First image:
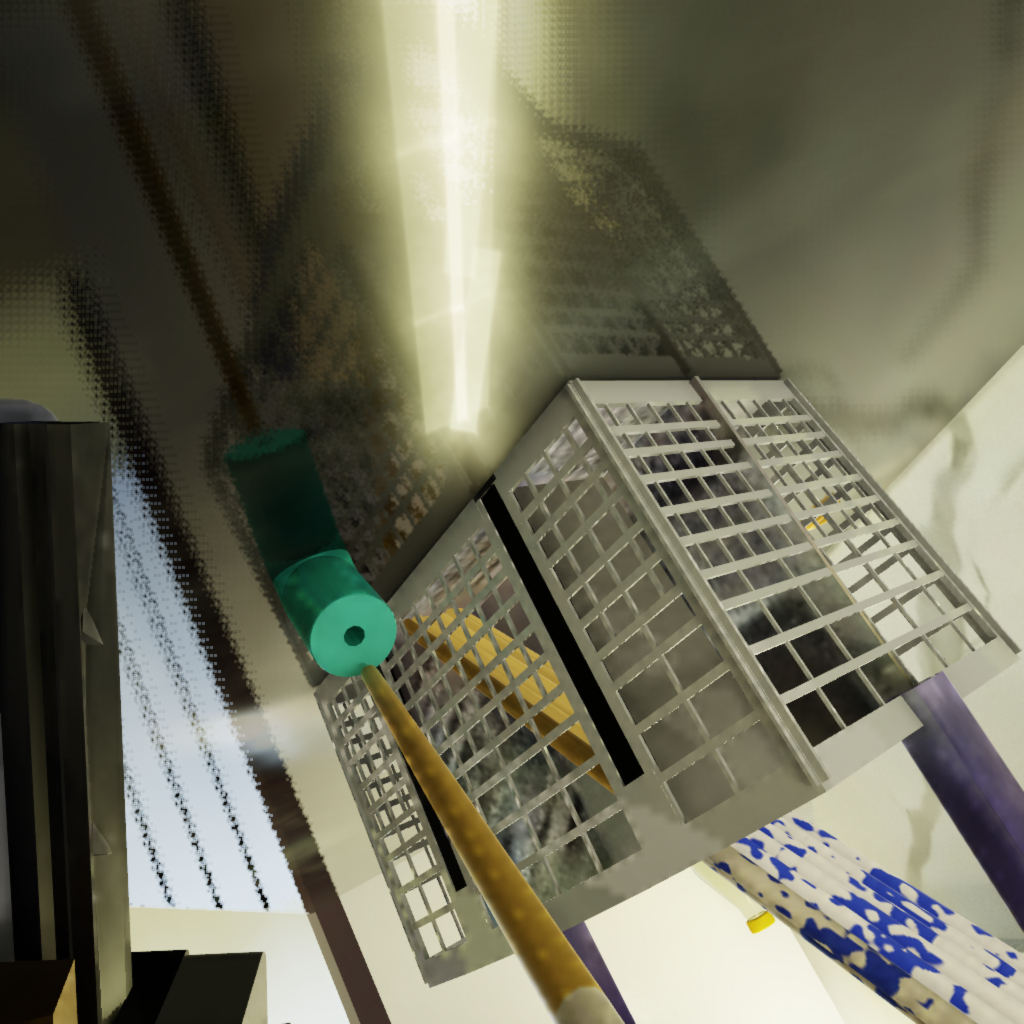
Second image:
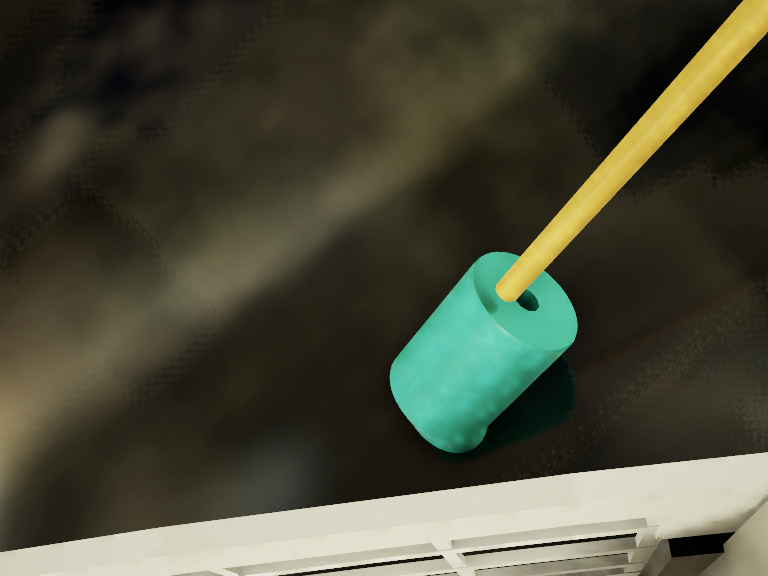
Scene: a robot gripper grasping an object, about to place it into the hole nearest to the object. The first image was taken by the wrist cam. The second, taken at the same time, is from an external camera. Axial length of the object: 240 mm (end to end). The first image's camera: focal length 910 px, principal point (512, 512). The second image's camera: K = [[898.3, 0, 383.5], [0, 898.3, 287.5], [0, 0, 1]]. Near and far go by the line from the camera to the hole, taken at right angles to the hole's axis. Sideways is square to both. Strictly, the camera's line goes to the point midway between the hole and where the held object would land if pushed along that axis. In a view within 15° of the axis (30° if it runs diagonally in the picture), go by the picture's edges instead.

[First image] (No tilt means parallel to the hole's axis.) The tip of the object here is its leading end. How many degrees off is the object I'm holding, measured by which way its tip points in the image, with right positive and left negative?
6.1°
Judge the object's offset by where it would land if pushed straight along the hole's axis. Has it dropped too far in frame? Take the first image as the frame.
Yes
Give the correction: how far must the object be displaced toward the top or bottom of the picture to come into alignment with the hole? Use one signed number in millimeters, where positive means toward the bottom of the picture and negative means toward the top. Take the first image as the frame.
-9.8 mm
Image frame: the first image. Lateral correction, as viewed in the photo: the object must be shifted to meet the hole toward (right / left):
Left
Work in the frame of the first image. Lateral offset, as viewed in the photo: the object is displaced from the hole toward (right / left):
Right
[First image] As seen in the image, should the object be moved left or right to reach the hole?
Left
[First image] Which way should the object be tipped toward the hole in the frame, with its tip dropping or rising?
rising
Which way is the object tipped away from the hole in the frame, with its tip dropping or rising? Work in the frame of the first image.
dropping
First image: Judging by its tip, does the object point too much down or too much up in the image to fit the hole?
down
